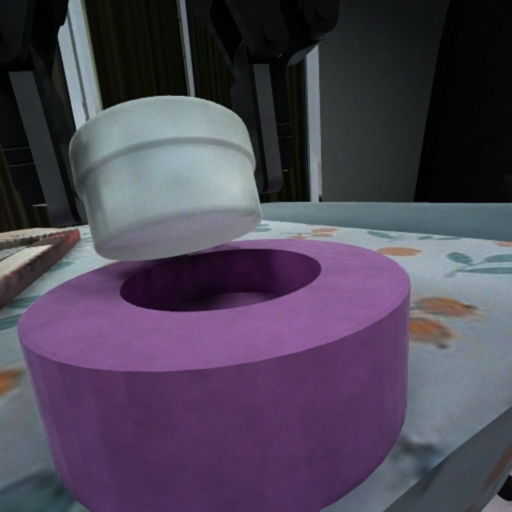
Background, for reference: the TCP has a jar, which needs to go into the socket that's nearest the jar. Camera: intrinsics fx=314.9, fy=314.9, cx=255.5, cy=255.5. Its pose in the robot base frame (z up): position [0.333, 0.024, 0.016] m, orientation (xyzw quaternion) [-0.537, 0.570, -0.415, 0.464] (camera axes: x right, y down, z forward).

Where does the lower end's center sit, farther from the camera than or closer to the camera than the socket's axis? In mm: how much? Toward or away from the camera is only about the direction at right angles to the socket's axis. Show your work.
Lower end at x=185, y=240, socket at x=223, y=270
Gap along the axis ≈ 9.1 mm
Pushed straight in, it lands at x=189, y=269
Its miss has a component of 5.6 px farther from the camera
Scale that way ≈ 0.82 px/mm
Offset = 5.6 / 0.82 = 6.8 mm
So: Farther, 6.8 mm
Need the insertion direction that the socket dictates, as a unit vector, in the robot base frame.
[0.00, 0.00, -1.00]
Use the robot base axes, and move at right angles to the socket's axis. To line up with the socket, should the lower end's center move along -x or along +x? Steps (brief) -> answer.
Move right ≈ 10.0 mm, along [0.19, -0.98, 0.00]
Move farther from the camera ≈ -6.8 mm, along [0.98, 0.19, 0.00]
x: 10.0 × 0.19 + -6.8 × 0.98 = -4.8 mm
So: -x
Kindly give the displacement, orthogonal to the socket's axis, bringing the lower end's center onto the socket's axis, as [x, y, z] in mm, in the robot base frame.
[-4.8, -11.1, 0.0]
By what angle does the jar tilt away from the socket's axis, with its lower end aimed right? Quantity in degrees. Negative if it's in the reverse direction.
6
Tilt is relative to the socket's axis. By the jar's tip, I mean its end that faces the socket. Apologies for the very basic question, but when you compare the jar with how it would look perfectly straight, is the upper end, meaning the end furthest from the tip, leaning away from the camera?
Yes
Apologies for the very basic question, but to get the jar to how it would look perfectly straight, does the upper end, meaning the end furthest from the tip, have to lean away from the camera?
No
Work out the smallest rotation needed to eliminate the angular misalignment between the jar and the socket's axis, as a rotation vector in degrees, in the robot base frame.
[10, -19, 0]
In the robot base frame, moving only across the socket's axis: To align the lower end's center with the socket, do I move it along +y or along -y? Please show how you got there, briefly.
Move right ≈ 10.0 mm, along [0.19, -0.98, 0.00]
Move farther from the camera ≈ -6.8 mm, along [0.98, 0.19, 0.00]
y: 10.0 × -0.98 + -6.8 × 0.19 = -11.1 mm
So: -y
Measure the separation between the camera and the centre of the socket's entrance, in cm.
9.5 cm
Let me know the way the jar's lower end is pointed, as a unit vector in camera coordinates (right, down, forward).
[0.25, 0.96, -0.10]
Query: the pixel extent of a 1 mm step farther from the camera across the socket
0.9
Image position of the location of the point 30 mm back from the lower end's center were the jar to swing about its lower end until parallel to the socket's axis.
x=171, y=138
